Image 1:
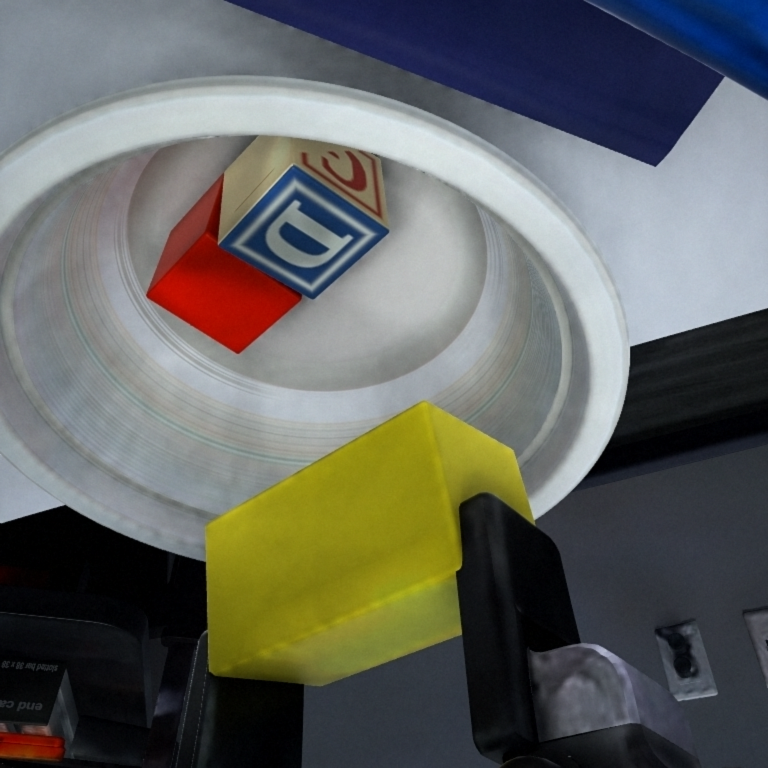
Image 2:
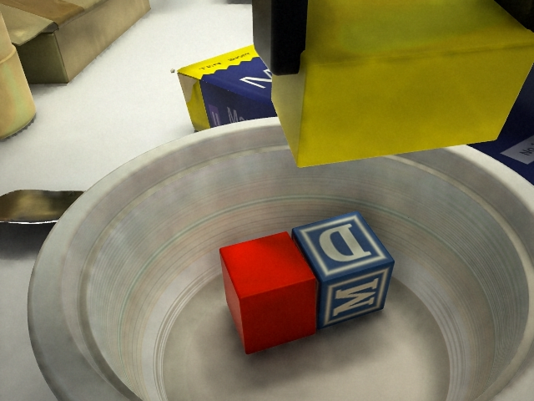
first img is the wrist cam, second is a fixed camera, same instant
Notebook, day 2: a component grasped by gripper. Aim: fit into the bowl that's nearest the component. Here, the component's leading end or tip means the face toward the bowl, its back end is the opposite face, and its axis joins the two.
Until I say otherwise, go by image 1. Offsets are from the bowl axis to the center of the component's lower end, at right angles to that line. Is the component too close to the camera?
Yes.
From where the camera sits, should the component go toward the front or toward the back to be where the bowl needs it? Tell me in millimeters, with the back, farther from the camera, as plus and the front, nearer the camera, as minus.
+16.8 mm
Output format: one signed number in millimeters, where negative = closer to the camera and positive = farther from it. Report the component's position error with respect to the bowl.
-16.8
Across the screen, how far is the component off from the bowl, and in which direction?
16.3 mm to the right
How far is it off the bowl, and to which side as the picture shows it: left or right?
16.3 mm to the right
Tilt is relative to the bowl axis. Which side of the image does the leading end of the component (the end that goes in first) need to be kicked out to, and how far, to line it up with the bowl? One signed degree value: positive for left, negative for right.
-11.5°
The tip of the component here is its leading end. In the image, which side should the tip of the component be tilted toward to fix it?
Right
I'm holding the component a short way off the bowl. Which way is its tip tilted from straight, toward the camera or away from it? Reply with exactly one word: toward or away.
toward
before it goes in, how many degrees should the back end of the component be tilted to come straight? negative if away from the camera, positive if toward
+8.2°
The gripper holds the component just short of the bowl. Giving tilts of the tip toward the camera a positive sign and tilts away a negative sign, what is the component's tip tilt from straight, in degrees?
+8.2°
